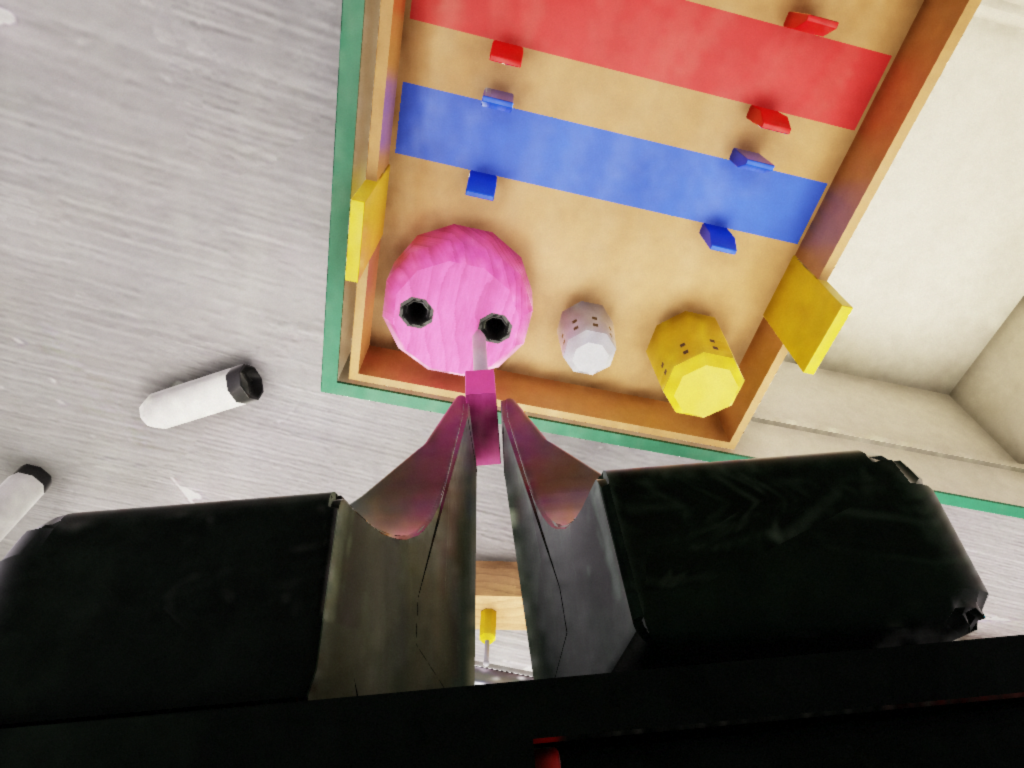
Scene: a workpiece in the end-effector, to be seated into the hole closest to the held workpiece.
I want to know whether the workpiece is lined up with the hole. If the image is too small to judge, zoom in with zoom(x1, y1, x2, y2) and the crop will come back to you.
zoom(420, 300, 520, 400)
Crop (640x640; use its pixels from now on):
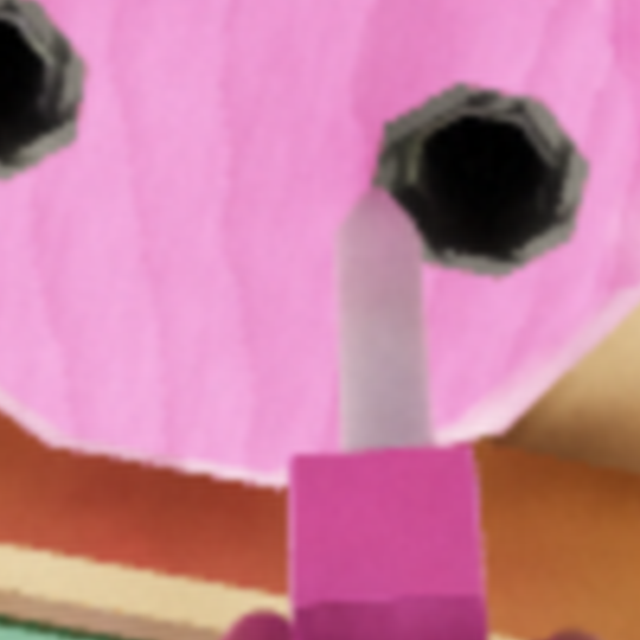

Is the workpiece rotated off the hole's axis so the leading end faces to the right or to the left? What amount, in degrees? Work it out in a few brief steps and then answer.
Leading end at [375, 201]
30 mm back along its center line: [394, 563]
If it were straight, that would be at [334, 560]
The difference has a component of 60.3 px to the right
At about 24.54 px/mm, that's 60.3 / 24.54 = 2.5 mm
Its back end leans asin(2.5 / 30) = 5° that way, so its leading end points to the left
Final answer: 5° left

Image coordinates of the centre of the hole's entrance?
[479, 182]

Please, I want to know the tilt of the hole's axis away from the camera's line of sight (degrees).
29

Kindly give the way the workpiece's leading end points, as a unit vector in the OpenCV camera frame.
[-0.07, -0.56, 0.82]

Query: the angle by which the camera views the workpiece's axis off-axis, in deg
29

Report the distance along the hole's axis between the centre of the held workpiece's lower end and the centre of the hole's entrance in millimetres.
1.7 mm

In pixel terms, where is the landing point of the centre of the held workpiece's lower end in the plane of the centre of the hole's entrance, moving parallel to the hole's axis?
[377, 183]
